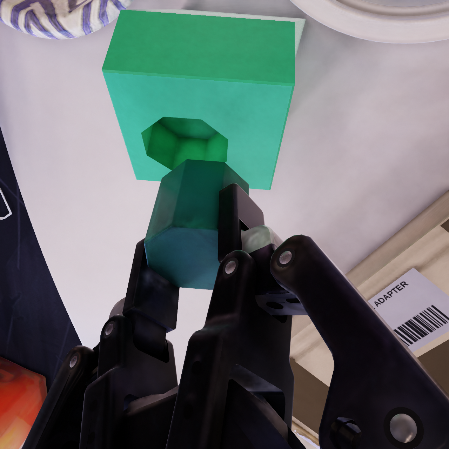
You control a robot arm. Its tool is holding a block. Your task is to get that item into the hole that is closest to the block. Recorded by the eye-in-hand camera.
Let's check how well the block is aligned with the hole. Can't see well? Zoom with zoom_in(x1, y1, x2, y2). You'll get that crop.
zoom_in(100, 60, 340, 300)
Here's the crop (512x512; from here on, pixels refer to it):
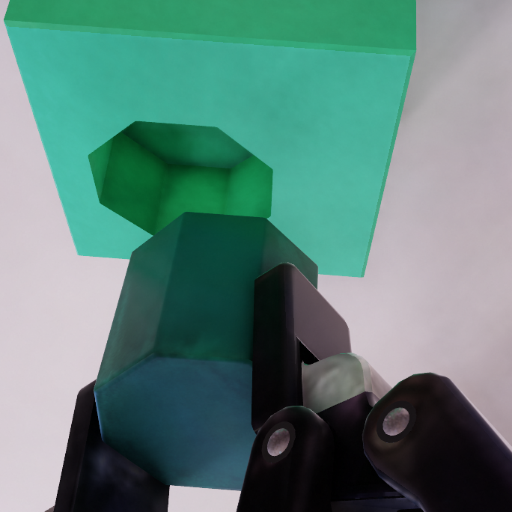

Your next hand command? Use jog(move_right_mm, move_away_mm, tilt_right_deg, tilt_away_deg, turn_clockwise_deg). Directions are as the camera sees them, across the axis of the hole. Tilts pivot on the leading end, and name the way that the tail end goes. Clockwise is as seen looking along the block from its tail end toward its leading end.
jog(-12.1, 0.0, 2, 16, 0)
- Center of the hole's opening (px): [182, 187]
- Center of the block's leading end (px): [224, 286]
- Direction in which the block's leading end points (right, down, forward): [0.07, -0.72, 0.69]
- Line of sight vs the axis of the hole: 52°
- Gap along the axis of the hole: 24.6 mm
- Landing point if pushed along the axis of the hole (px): [235, 195]
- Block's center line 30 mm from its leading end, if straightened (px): [209, 414]
